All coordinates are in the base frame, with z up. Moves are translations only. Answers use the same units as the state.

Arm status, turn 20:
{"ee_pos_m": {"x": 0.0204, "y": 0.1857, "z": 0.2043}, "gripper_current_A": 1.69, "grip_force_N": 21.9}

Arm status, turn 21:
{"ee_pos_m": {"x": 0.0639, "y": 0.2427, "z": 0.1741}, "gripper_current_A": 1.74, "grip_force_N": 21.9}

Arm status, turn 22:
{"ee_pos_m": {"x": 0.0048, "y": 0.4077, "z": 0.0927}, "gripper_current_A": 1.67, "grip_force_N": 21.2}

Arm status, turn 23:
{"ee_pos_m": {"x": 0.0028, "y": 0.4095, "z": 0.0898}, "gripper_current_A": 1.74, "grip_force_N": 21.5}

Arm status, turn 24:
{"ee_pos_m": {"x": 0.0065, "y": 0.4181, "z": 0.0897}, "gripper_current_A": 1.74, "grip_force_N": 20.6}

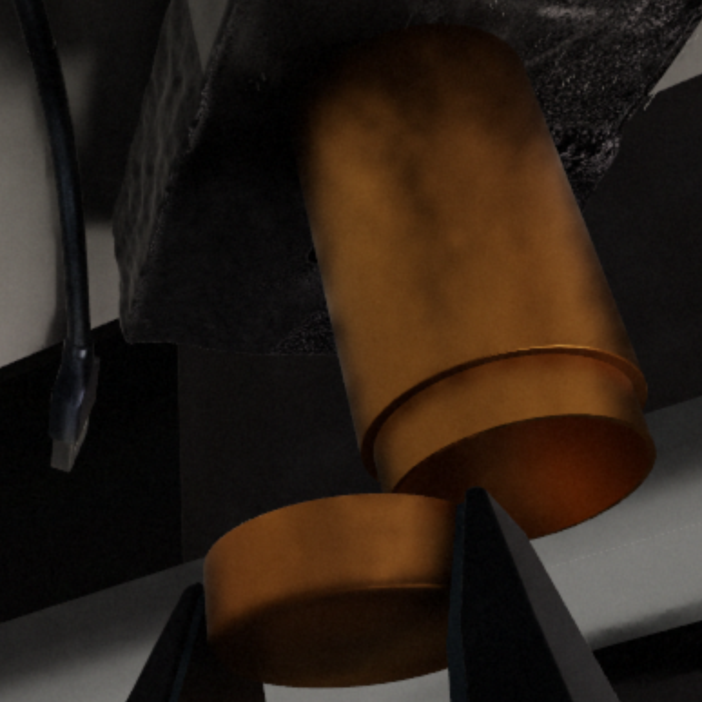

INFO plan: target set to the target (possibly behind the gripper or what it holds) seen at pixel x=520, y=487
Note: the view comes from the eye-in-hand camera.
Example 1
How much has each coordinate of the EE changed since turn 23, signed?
{"x": 0.0037, "y": 0.0086, "z": -0.0001}
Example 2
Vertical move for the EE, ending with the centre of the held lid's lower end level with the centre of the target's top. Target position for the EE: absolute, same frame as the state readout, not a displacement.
{"x": 0.0065, "y": 0.4181, "z": 0.0865}
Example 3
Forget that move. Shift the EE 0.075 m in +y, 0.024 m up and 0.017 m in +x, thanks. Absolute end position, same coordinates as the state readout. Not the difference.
{"x": 0.0235, "y": 0.4931, "z": 0.1137}
